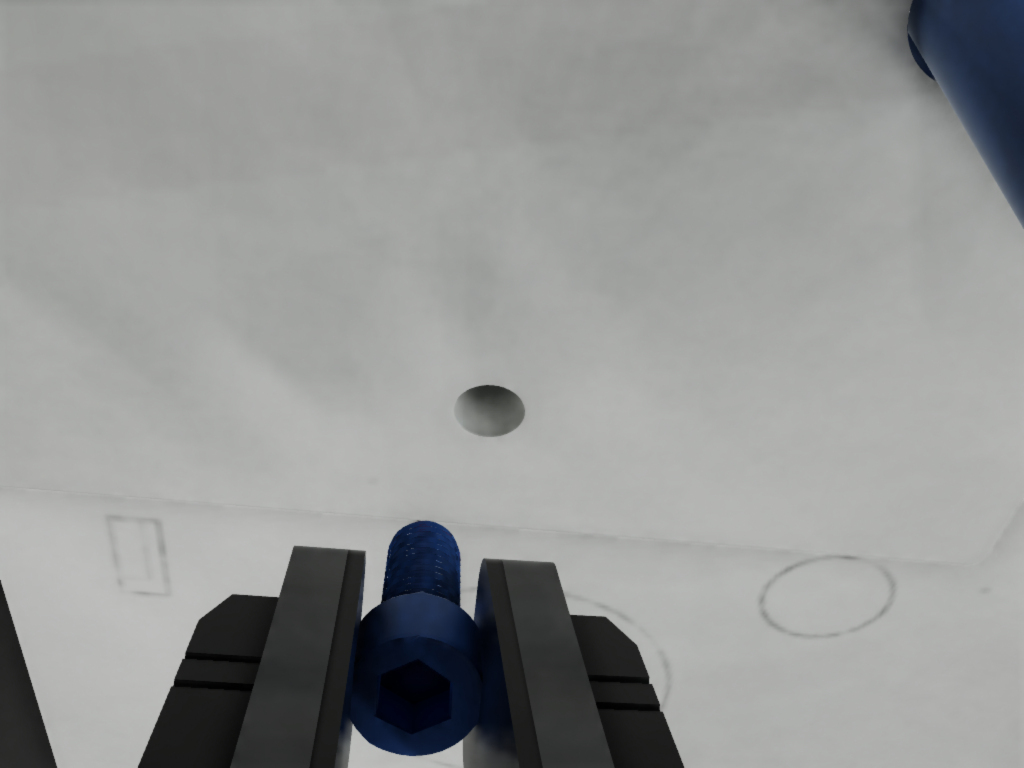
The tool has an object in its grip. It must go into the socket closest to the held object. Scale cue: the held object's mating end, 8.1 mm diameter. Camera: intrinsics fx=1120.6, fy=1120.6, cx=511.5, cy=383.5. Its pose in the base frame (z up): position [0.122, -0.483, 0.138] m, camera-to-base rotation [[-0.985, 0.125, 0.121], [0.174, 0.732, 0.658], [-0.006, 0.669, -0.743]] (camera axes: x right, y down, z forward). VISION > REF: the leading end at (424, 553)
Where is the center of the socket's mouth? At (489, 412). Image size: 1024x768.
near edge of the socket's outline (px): (491, 386)
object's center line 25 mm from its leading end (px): (415, 678)
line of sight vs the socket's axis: 43°
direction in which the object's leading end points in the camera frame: [-0.04, -0.31, 0.95]

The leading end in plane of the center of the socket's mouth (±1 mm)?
no
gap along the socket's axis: 24 mm
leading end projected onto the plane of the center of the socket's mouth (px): (436, 409)

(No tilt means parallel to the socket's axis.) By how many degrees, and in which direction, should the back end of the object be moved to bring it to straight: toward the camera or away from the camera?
24°, away from the camera

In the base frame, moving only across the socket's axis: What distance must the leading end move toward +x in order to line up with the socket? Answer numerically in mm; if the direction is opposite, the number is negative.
-7

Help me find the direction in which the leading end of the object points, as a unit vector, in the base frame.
[0.12, 0.39, -0.91]

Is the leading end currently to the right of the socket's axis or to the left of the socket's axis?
left

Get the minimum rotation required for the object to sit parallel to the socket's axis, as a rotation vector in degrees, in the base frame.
[-23, 7, 0]

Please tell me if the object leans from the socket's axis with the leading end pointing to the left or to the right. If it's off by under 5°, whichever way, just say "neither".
neither
